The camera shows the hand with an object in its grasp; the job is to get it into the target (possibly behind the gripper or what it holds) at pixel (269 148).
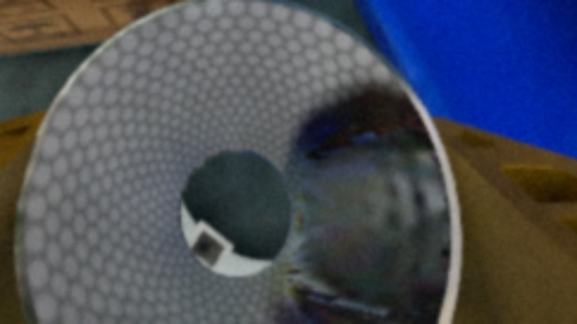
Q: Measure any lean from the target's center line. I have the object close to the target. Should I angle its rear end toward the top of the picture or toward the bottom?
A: Bottom
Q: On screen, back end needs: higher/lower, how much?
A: Lower, 13.4°
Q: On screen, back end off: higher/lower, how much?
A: Higher, 13.4°
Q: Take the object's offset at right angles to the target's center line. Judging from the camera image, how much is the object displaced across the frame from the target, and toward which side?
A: 14.2 mm toward the left
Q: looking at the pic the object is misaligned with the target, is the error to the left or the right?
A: to the left
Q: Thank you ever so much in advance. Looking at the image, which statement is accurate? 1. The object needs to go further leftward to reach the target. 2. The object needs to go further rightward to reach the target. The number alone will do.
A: 2
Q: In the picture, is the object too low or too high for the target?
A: It's too low in the picture.
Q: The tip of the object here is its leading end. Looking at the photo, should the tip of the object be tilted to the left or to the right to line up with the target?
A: To the left.
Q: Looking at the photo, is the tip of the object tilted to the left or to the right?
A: To the right.
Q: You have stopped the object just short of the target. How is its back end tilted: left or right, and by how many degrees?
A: Left, 2.9°
